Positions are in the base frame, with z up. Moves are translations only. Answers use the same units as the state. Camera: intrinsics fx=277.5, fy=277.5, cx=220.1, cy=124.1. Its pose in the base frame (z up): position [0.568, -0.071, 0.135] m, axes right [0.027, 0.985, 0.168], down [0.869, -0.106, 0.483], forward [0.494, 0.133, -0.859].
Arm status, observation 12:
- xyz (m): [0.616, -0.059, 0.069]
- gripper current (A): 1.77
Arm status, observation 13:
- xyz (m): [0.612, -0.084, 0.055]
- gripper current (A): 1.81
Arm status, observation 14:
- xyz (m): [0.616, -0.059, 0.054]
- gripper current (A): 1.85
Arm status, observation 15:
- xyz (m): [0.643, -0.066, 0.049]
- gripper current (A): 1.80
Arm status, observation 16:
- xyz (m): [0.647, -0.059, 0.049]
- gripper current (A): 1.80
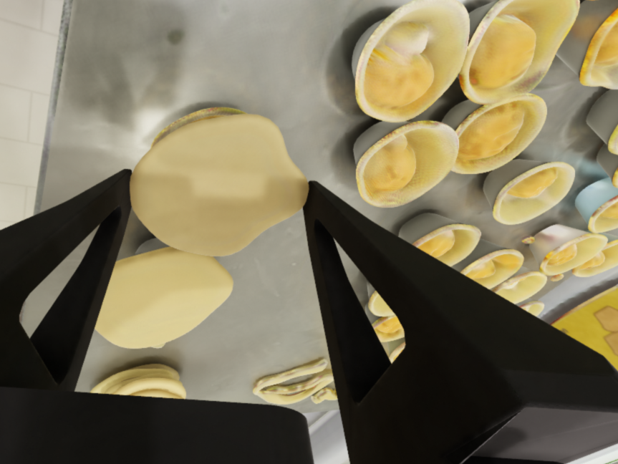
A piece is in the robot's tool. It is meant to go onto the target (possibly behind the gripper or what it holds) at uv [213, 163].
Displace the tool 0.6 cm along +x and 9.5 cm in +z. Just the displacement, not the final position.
[0.006, 0.000, 0.095]
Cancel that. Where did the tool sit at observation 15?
[0.643, -0.066, 0.049]
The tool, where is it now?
[0.647, -0.059, 0.049]
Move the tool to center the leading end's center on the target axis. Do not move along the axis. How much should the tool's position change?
[-0.002, -0.003, 0.000]
